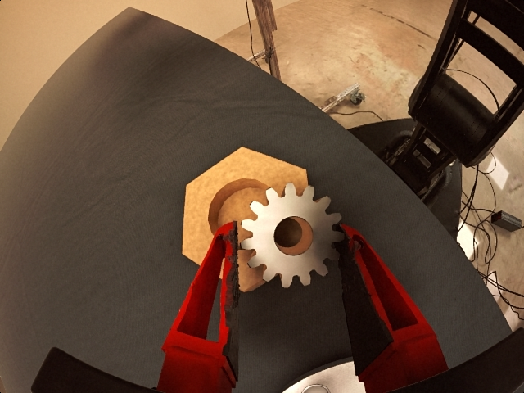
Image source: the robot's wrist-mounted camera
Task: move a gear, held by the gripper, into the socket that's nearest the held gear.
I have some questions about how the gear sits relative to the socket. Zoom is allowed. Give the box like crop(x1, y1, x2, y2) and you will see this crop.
crop(160, 50, 470, 360)
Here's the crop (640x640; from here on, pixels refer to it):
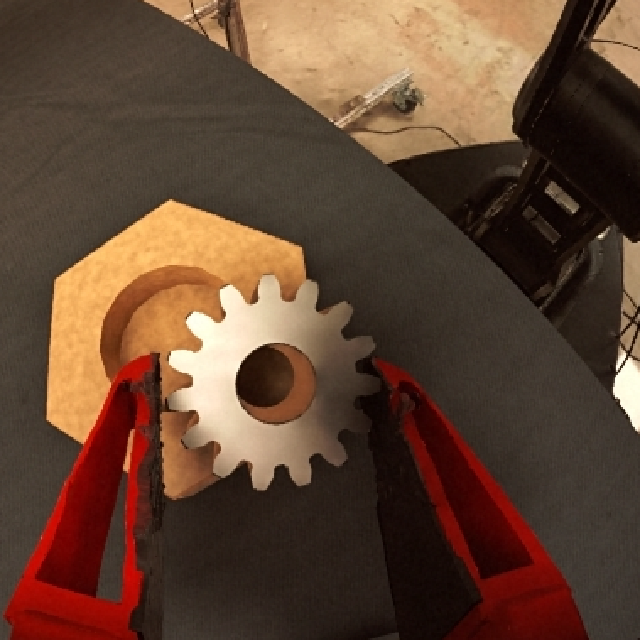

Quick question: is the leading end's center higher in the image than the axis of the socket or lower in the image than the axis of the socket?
lower

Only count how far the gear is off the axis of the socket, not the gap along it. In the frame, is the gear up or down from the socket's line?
It's down from the line in the frame.

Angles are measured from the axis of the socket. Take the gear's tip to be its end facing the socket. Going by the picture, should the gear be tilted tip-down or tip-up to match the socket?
tip-down

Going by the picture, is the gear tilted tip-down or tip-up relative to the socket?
tip-up

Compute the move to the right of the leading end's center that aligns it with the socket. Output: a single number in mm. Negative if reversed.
-26

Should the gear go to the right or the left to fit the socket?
It should go to the left.

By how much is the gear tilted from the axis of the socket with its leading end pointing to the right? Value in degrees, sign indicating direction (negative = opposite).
-10.4
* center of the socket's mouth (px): (169, 335)
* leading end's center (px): (263, 377)
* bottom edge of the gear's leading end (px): (263, 462)
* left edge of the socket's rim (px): (99, 339)
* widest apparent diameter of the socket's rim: 153 px
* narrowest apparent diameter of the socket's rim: 140 px
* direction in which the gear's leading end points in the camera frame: [0.02, 0.11, 0.99]
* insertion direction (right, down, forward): [0.21, 0.34, 0.92]
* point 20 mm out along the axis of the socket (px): (146, 313)
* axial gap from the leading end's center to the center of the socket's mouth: 8 mm
